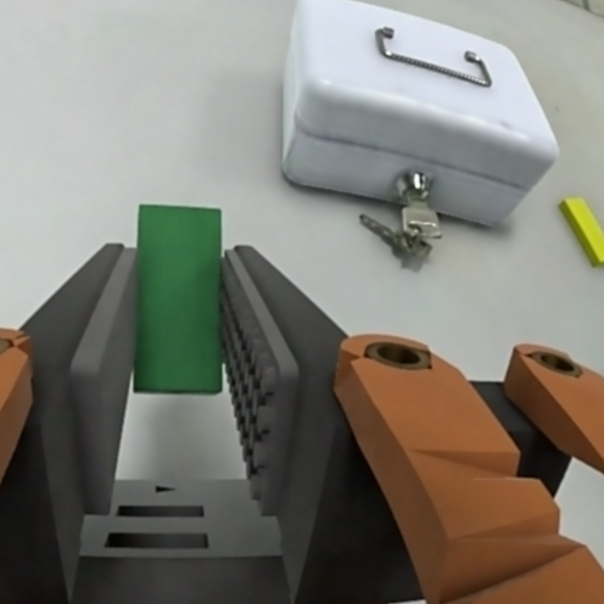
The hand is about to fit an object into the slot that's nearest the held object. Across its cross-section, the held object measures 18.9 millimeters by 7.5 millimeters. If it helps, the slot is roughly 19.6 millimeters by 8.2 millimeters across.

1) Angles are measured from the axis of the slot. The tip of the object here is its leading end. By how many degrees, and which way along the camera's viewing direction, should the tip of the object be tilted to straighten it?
11° away from the camera
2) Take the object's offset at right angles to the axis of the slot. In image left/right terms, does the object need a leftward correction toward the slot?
Yes
